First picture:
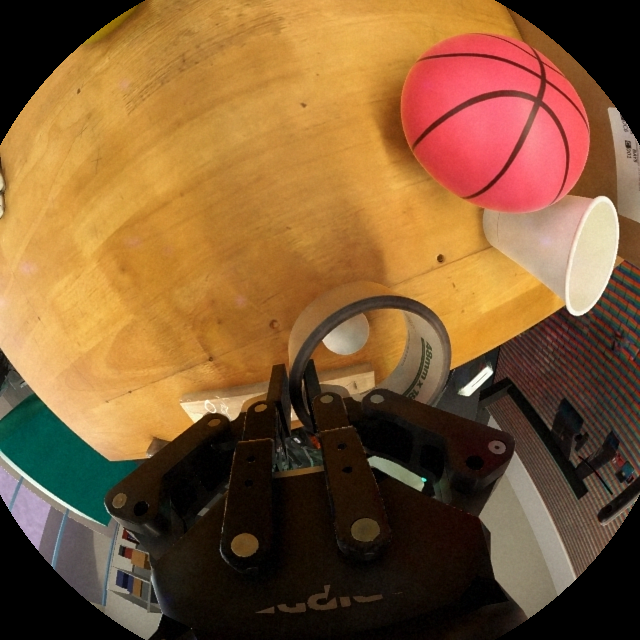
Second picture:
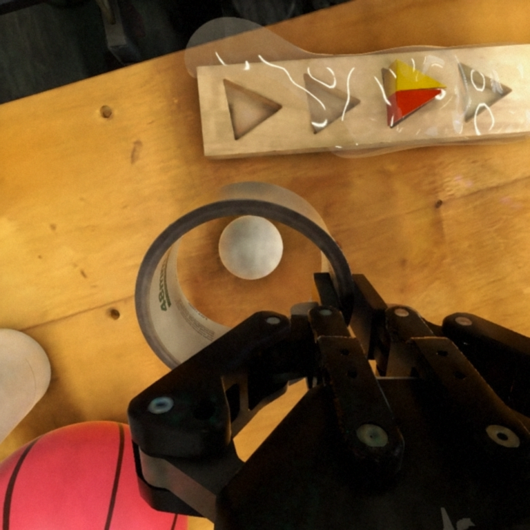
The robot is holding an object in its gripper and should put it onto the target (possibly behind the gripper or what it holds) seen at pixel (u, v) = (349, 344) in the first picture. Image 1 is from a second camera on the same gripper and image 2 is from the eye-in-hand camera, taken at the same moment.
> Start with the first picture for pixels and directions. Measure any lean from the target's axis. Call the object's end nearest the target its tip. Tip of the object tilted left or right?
Left
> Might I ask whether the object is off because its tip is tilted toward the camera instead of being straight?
No
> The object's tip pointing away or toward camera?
away
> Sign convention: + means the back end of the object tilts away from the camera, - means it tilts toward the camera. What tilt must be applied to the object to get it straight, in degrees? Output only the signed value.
+13
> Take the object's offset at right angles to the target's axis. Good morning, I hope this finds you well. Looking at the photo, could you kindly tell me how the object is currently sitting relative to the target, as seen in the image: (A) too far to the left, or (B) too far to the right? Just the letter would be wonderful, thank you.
B
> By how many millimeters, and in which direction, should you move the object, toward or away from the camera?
7 mm away from the camera
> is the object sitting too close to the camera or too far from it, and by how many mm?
too close to the camera, 7 mm
